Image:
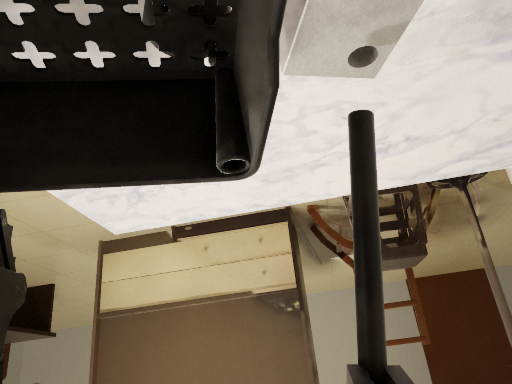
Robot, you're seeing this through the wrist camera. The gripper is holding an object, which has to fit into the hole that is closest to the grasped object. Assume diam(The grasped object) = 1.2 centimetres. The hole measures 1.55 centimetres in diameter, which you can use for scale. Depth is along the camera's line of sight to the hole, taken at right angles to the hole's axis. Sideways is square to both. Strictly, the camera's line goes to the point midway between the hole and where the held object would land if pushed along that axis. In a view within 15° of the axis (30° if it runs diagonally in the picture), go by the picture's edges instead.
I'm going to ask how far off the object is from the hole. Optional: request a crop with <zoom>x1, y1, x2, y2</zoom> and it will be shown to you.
<zoom>270, 30, 470, 230</zoom>
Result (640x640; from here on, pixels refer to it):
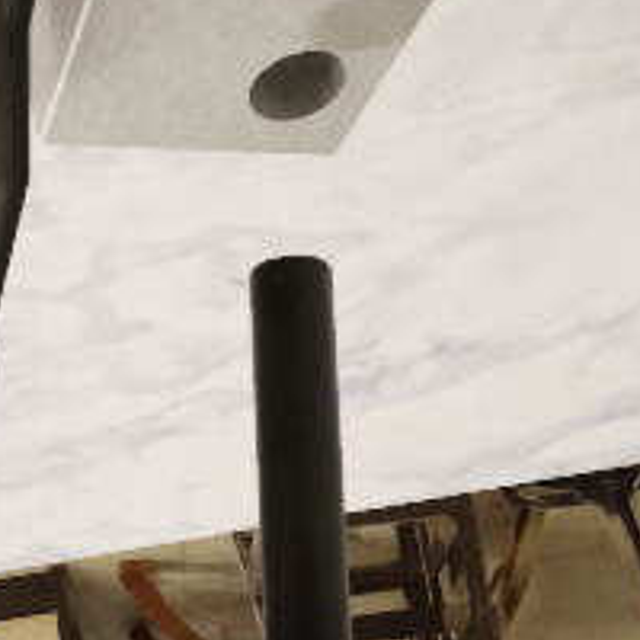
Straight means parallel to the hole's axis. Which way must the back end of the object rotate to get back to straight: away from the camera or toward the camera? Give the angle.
Toward the camera, 12°
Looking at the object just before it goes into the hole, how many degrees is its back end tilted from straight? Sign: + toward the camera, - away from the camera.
-12°
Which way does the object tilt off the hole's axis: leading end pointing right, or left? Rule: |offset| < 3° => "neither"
Right
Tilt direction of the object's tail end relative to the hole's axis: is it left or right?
Left
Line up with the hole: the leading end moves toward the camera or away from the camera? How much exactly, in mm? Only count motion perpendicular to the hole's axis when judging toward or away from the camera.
Away, 4.3 mm
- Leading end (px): (289, 269)
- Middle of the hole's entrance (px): (297, 87)
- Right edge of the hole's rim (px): (346, 70)
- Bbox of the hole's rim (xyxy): [248, 51, 346, 120]
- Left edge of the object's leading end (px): (248, 274)
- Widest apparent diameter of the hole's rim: 104 px
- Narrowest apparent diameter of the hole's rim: 63 px
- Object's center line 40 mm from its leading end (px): (302, 534)
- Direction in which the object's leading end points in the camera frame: [0.00, -0.98, 0.18]
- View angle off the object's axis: 70°
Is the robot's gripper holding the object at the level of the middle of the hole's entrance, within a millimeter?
No
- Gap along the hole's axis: 35.5 mm
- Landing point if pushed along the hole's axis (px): (243, 87)
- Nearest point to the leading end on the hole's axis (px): (347, 268)
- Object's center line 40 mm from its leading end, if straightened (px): (351, 510)
